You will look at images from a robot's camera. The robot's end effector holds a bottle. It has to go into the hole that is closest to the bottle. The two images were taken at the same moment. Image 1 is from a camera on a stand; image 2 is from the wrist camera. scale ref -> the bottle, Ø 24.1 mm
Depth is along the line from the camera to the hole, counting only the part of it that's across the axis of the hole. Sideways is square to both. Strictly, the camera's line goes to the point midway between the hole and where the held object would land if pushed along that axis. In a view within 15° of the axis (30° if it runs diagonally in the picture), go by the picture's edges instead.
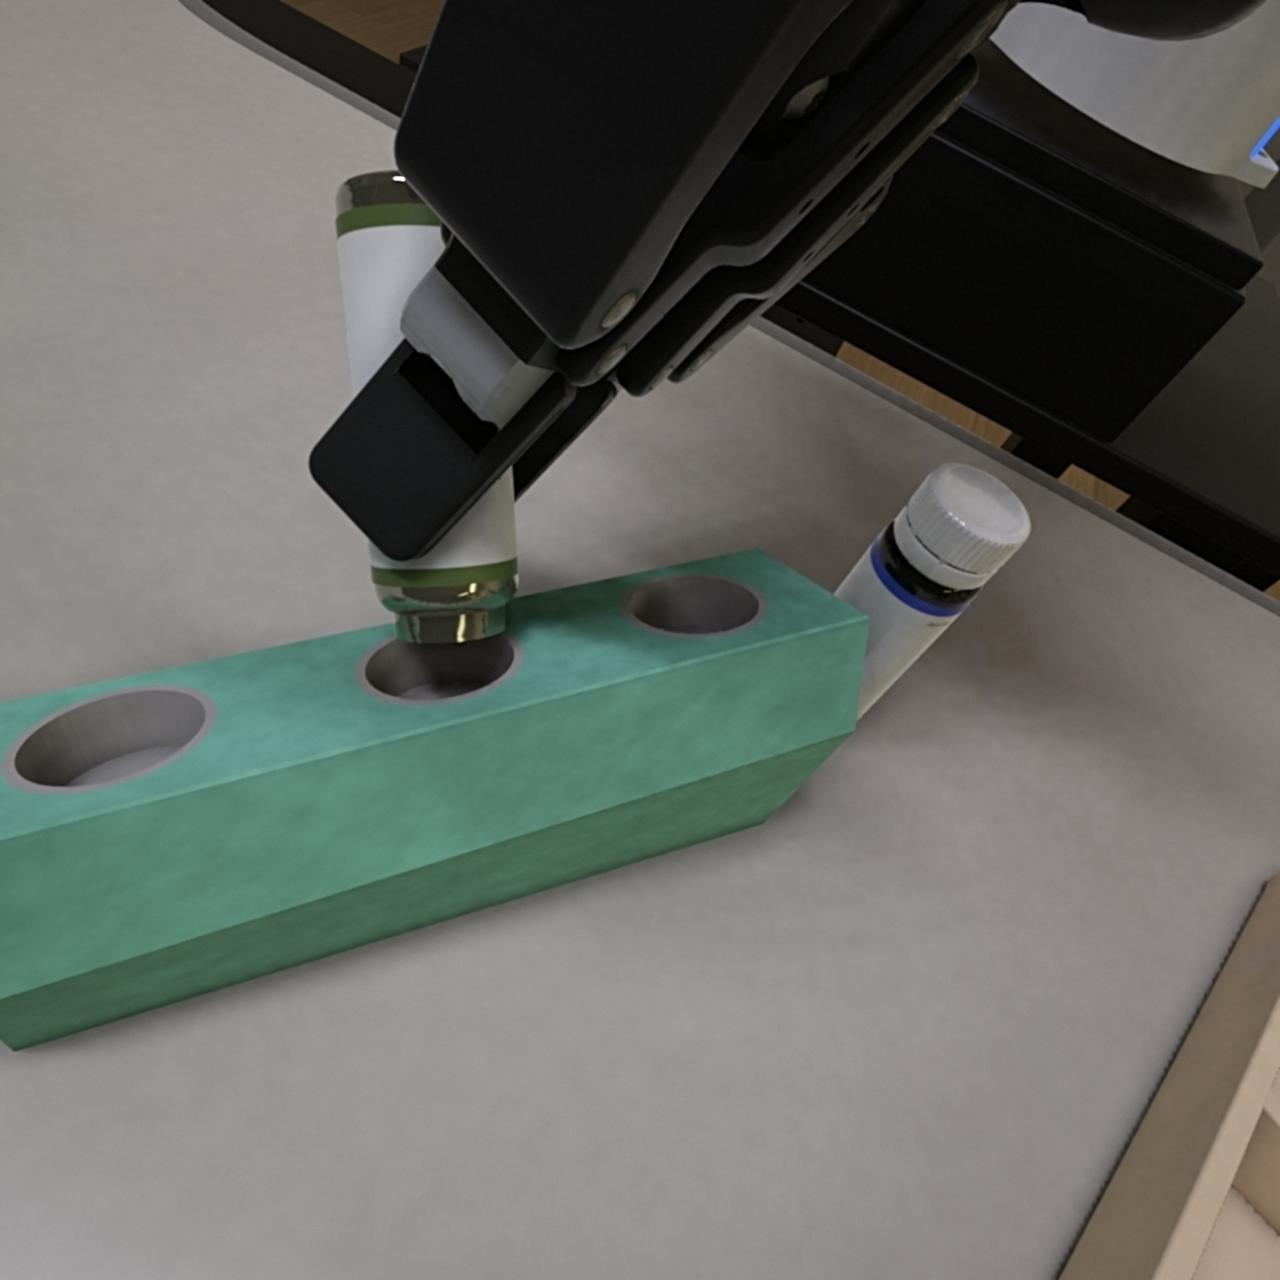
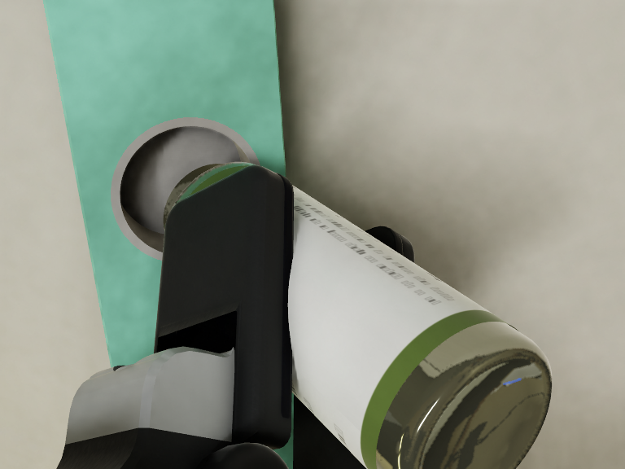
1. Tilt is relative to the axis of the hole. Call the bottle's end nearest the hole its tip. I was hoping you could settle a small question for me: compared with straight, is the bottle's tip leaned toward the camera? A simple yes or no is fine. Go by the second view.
Yes

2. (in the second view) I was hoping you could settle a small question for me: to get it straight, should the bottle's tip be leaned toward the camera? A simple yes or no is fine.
No

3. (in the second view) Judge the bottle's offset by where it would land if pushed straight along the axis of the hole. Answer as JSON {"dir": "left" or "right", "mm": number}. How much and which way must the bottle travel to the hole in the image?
{"dir": "left", "mm": 1.5}

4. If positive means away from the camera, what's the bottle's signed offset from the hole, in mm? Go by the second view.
+3.8 mm

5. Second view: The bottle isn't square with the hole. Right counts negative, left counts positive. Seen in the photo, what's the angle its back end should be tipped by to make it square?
11°

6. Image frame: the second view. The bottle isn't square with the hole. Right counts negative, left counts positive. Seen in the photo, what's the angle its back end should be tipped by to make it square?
11°
